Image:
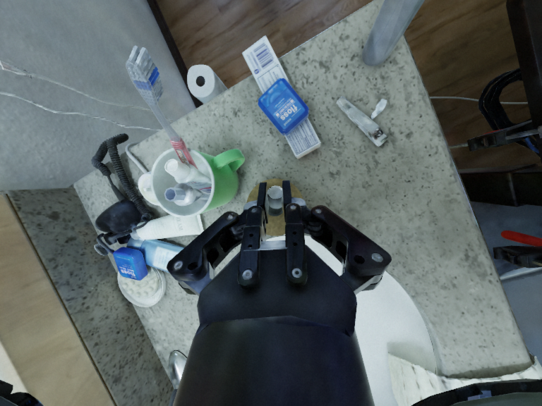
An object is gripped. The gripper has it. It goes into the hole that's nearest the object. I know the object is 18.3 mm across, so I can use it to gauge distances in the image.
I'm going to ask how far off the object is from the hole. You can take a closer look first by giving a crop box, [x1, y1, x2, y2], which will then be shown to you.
[220, 160, 320, 260]
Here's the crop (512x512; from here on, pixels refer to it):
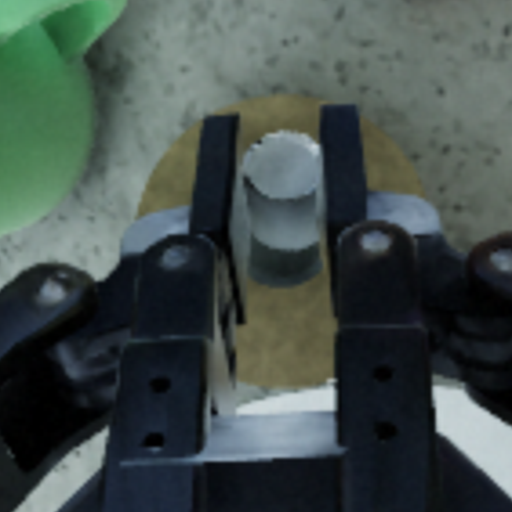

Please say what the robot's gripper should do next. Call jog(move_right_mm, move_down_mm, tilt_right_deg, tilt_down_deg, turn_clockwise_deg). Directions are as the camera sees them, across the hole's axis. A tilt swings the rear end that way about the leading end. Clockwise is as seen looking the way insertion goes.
jog(-3.0, 0.4, 2, 14, 0)
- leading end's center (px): (290, 210)
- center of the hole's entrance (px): (281, 236)
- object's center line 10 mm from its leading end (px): (286, 188)
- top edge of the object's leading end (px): (291, 170)
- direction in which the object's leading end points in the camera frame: [0.10, 0.42, 0.90]

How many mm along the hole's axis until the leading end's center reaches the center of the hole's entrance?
Hard to tell from nearly end-on: roughly 14 to 36 mm. A look from the side would help.
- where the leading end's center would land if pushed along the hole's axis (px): (294, 234)
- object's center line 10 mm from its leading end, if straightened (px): (288, 200)
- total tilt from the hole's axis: 14°
